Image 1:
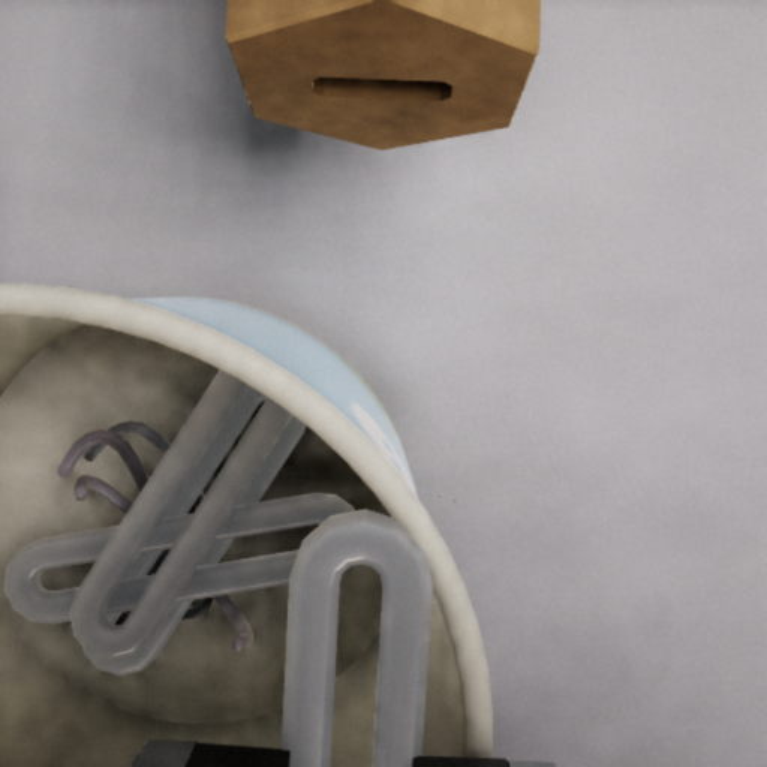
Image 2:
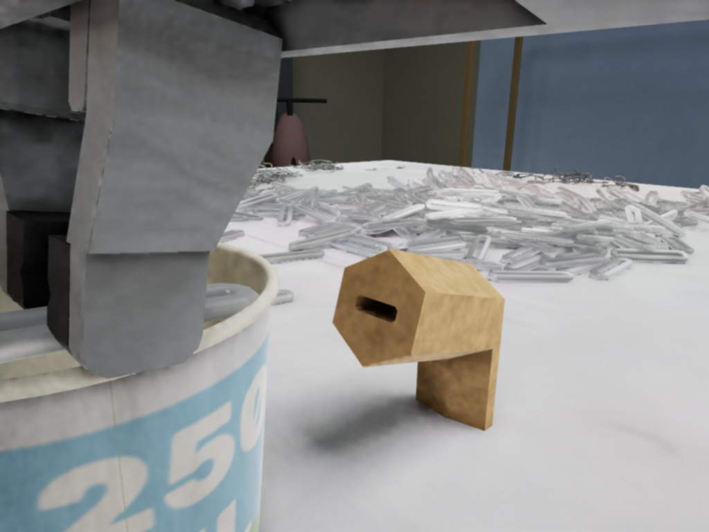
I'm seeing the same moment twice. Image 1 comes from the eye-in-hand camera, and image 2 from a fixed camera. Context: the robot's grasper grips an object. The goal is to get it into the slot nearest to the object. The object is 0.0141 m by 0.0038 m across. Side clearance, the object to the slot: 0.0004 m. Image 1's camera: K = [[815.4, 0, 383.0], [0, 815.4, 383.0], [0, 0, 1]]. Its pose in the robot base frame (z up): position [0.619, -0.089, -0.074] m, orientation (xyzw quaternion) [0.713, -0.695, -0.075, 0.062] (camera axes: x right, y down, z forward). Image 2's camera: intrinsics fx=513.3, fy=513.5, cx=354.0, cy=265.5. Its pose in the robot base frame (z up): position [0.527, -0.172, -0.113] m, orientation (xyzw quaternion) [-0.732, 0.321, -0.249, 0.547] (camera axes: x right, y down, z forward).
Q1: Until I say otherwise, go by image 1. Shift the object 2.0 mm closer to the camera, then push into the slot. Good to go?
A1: Not yet. That move goes the wrong way. Tilt the object's rear end 11° closer to the camera, pivoting on its leading end. Shift the object 2.0 mm farther from the camera. Then guide it straight in.
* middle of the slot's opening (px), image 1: [382, 89]
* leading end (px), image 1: [365, 511]
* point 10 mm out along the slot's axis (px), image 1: [378, 180]
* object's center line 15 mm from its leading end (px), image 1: [357, 657]
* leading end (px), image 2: [252, 294]
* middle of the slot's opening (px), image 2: [375, 308]
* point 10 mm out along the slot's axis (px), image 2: [352, 307]
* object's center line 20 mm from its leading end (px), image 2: [164, 309]
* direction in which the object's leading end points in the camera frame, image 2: [0.69, -0.10, 0.72]
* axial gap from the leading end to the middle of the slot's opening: 44.3 mm
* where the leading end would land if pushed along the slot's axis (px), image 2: [377, 301]
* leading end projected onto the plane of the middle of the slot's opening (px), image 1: [381, 80]
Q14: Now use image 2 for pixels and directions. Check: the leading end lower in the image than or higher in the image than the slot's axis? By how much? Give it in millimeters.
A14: 2.0 mm higher
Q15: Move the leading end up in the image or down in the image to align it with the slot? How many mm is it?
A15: 2.0 mm down
